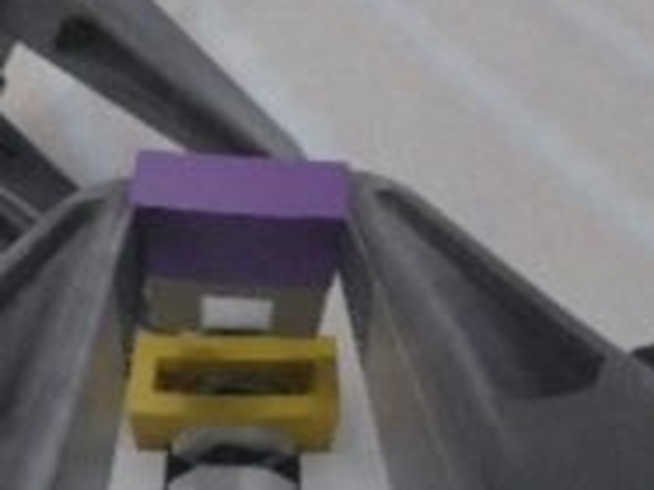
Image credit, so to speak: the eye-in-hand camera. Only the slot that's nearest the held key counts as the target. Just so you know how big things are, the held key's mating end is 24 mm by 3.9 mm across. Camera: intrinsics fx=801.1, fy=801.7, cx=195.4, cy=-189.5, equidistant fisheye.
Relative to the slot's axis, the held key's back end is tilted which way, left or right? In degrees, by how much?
right, 1°
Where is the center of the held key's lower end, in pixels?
(236, 331)
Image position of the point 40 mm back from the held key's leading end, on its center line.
(240, 195)
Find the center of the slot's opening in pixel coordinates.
(234, 377)
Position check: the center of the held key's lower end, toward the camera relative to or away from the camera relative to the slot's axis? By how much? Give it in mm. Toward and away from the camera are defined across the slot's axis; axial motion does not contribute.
away, 4 mm
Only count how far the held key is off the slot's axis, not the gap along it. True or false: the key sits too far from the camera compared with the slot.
True
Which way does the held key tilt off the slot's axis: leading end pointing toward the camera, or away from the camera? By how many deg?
away, 7°
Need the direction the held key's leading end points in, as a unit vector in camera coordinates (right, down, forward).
[0.03, 0.87, 0.50]
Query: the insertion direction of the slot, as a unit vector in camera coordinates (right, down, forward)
[0.03, 0.92, 0.39]
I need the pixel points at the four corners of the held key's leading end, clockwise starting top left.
(162, 316), (311, 327), (310, 343), (160, 332)
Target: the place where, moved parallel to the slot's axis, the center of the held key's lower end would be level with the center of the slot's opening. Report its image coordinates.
(236, 354)
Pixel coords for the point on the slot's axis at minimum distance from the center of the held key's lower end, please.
(234, 355)
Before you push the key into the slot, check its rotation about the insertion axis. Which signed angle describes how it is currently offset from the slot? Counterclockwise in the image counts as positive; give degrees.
-4°
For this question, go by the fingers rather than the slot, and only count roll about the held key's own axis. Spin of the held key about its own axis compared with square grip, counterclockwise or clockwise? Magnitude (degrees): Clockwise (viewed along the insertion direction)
clockwise, 6°
